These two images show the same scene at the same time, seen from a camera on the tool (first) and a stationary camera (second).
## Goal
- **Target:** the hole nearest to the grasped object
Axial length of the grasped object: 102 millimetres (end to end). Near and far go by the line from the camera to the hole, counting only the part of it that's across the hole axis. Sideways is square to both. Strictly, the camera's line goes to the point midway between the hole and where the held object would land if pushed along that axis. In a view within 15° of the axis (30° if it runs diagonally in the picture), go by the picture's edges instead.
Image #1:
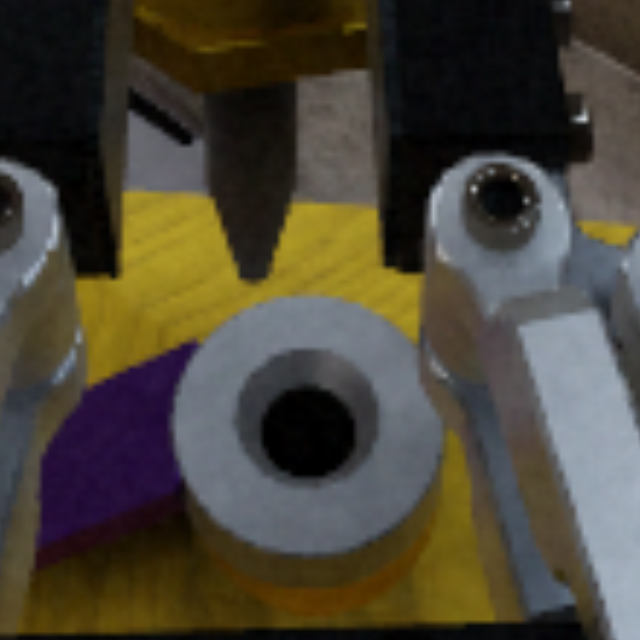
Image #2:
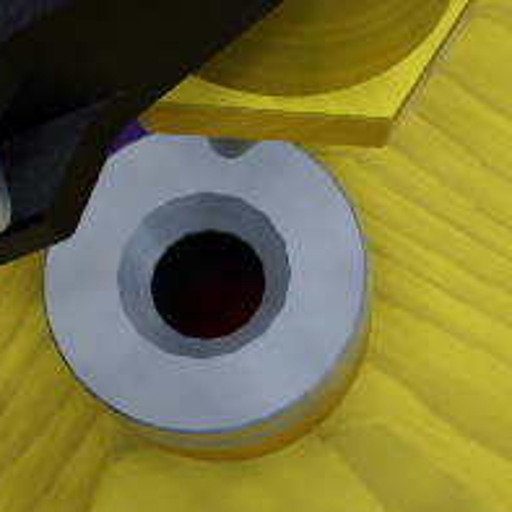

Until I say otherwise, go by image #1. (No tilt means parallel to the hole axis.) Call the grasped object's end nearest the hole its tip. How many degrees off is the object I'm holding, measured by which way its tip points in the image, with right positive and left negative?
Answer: -2°
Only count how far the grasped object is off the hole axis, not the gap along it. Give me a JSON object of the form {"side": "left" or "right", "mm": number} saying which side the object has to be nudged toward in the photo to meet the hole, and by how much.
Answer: {"side": "right", "mm": 5.2}
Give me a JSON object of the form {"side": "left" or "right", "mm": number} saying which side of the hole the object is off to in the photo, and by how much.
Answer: {"side": "left", "mm": 5.2}
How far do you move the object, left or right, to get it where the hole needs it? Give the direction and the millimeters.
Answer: 5.2 mm right
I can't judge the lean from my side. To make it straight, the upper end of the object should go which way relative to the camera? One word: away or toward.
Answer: toward
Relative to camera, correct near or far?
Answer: Near
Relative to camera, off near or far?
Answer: Far
